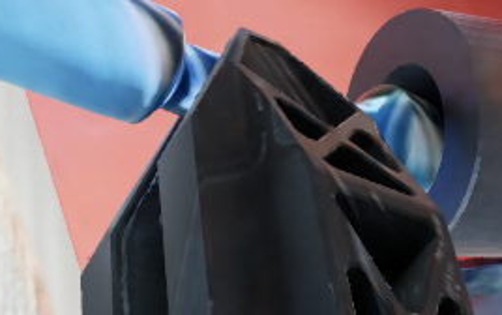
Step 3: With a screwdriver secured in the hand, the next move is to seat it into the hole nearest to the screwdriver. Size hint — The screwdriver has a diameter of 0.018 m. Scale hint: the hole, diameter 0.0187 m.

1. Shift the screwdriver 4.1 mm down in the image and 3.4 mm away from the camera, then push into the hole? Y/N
No. That move goes the wrong way. Tilt the screwdriver's rear end 14° down in the image and 3° away from the camera, pivoting on its leading end. Move the screwdriver 4.1 mm up in the image and 3.4 mm away from the camera. Then slide it straight in.
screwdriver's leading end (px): [400, 160]
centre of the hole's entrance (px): [404, 130]
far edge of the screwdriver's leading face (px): [363, 155]
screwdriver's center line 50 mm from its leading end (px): [62, 28]
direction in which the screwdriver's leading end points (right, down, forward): [0.74, 0.33, 0.58]
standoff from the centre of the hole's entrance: 2.5 mm
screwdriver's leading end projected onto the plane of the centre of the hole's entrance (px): [416, 161]
